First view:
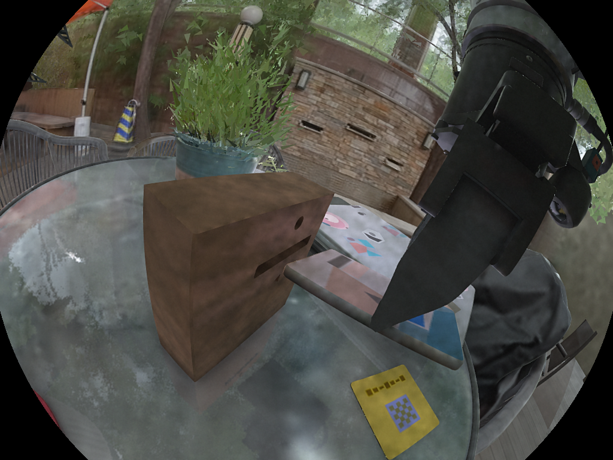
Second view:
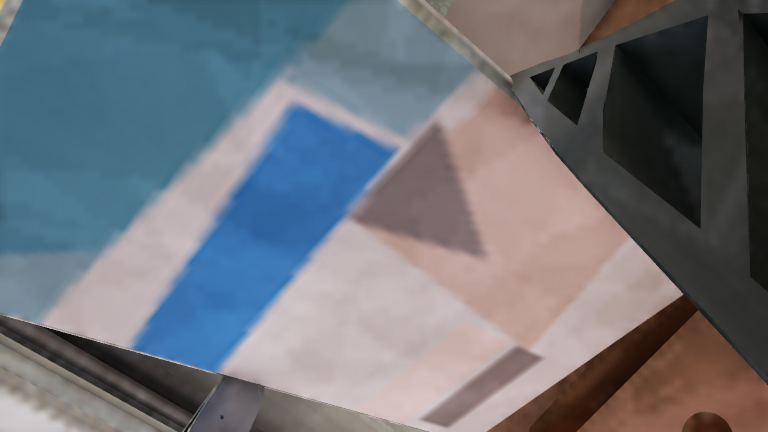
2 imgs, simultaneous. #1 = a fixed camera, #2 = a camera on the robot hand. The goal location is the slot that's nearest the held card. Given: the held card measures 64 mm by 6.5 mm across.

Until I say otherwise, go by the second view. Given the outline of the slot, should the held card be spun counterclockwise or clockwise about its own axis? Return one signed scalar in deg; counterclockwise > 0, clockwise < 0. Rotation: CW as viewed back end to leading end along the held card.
8

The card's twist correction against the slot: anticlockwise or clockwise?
The twist correction is anticlockwise.

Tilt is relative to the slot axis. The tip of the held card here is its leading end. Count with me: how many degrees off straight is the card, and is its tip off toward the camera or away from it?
9 degrees, away from the camera.

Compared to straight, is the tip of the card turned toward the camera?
No

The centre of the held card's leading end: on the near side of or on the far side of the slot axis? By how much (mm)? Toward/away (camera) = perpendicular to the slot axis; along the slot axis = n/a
far side, 0.3 mm
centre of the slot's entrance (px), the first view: (287, 253)
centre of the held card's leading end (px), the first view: (309, 258)
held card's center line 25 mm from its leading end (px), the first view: (342, 276)
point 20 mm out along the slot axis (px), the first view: (312, 269)
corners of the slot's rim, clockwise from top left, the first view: (257, 266), (311, 234), (307, 244), (253, 279)
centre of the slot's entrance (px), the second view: (631, 347)
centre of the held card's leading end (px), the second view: (574, 355)
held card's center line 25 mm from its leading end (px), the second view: (499, 318)
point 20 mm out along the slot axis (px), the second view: (568, 319)
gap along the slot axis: 14.2 mm
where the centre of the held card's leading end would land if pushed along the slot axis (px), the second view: (619, 374)
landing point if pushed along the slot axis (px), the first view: (292, 247)
